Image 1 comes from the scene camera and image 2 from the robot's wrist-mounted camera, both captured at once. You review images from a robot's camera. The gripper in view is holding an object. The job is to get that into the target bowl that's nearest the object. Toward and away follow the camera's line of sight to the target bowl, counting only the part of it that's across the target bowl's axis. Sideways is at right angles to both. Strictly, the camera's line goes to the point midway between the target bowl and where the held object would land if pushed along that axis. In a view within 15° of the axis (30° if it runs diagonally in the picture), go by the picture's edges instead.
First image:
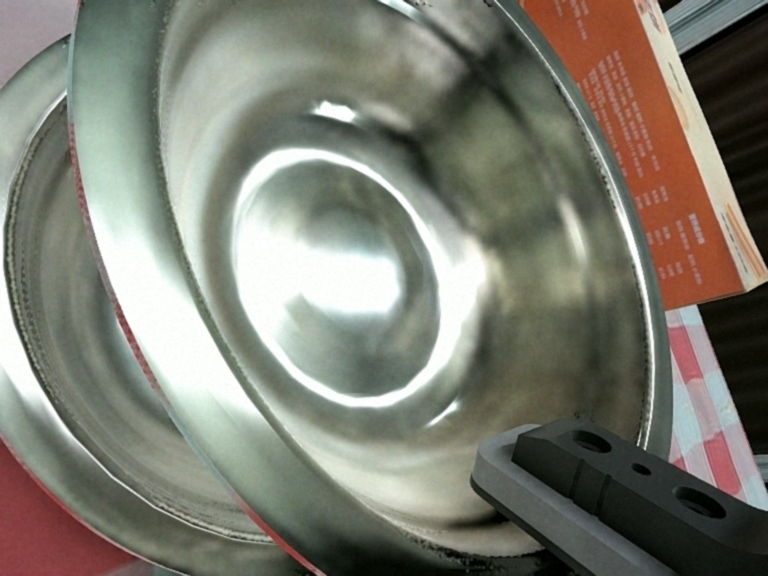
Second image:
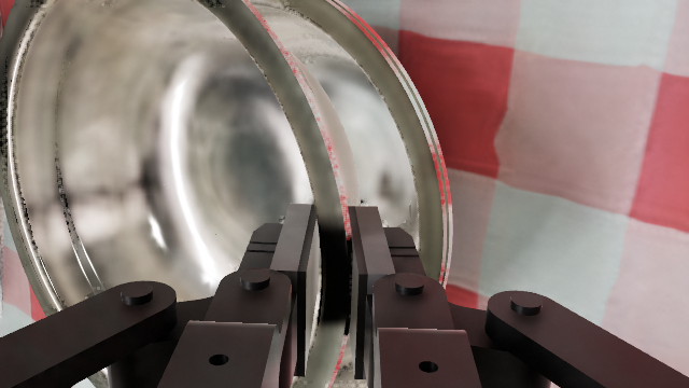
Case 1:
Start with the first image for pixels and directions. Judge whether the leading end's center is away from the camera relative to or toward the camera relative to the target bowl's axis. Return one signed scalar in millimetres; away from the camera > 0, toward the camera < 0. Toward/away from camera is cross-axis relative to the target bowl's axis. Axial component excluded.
6.6
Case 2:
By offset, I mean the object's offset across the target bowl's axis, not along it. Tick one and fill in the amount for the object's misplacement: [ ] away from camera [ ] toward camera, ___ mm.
Away from camera, 6.6 mm
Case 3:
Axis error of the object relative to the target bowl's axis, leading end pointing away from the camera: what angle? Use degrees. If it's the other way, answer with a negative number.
0
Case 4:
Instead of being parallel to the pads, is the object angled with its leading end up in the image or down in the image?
Down
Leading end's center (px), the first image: (355, 273)
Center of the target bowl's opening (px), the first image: (320, 266)
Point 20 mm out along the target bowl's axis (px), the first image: (371, 236)
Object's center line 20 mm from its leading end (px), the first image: (409, 244)
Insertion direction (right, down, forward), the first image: [-0.63, 0.29, 0.72]
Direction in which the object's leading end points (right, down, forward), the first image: [-0.63, 0.29, 0.72]
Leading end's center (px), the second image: (255, 174)
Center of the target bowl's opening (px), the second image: (254, 196)
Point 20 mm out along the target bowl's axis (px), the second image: (206, 214)
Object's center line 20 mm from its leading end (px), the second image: (205, 190)
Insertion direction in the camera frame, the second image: [0.59, -0.25, 0.76]
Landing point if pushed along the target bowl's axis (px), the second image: (260, 173)
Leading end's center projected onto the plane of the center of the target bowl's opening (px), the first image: (350, 275)
